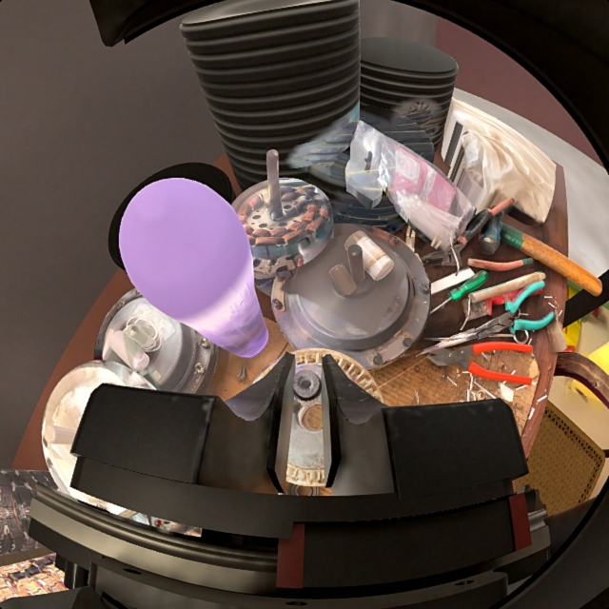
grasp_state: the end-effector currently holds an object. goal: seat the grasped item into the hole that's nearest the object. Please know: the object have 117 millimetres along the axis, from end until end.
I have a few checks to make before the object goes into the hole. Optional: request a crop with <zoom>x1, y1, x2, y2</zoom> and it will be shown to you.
<zoom>270, 350, 370, 450</zoom>
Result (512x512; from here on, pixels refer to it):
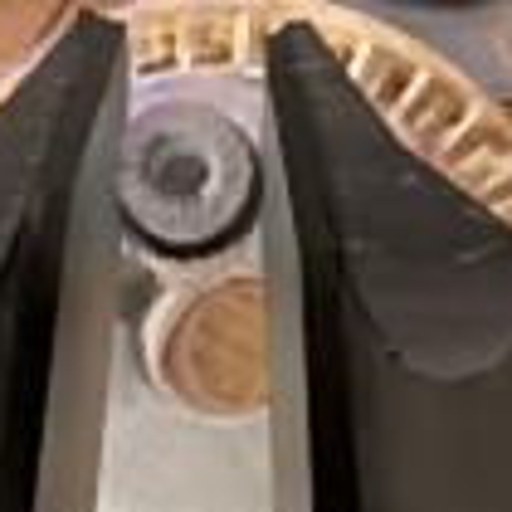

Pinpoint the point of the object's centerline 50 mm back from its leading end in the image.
[189, 228]

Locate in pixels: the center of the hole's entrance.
[220, 342]

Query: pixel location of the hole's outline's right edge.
[300, 340]

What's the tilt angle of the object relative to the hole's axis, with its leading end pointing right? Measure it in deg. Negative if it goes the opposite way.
-5

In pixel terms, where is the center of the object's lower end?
[192, 253]

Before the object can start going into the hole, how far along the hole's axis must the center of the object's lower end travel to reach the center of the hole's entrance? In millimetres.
Can't tell exactly from nearly end-on: roughly 0 to 25 mm. A side view would settle it.

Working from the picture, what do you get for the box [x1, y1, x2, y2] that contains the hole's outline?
[140, 264, 300, 420]

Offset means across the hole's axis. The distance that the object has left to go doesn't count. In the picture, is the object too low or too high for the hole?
It's too high in the picture.

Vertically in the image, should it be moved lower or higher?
Lower

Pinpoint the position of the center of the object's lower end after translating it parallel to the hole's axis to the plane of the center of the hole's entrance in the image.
[201, 261]

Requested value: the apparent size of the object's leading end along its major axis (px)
87 px

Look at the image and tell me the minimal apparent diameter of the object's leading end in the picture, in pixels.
85 px
